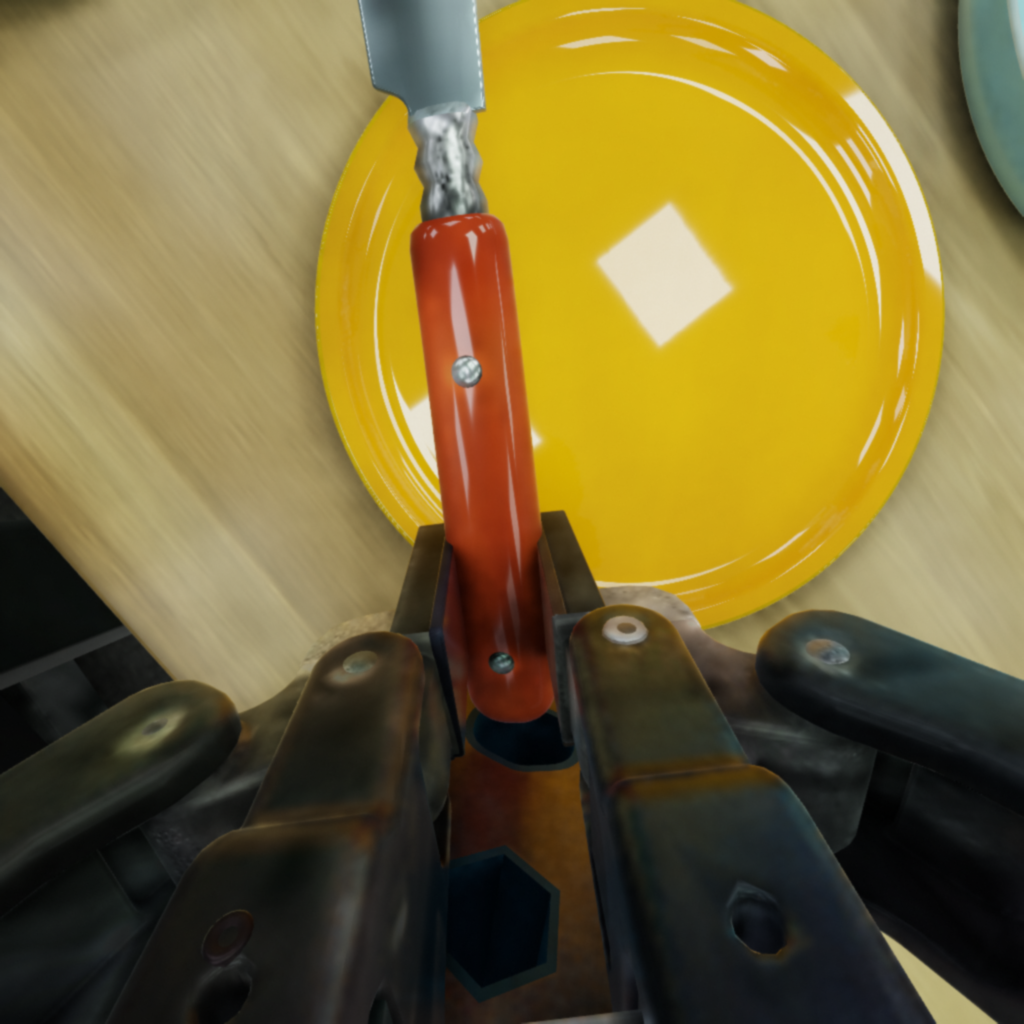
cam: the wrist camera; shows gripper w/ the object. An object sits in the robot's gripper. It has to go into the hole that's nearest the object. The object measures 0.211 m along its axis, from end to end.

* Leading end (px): [516, 714]
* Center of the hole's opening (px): [524, 732]
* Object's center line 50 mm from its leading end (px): [485, 471]
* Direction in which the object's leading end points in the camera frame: [0.10, 0.94, 0.32]
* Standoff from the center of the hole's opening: 2.2 mm
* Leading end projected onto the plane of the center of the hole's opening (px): [514, 723]
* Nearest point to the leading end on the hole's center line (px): [525, 723]
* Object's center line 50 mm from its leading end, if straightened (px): [553, 469]
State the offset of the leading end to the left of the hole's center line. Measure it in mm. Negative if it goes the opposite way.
2.2
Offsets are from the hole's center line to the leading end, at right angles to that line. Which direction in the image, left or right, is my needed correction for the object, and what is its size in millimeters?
Right, 2.2 mm
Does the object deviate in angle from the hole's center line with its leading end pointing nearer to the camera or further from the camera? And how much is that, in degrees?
Further, 4°
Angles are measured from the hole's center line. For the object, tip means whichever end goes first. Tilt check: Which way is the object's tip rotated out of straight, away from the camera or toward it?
The tip is rotated 4° away from the camera.
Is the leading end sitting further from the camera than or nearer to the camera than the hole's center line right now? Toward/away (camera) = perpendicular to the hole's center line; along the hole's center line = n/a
Further
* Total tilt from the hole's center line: 13°
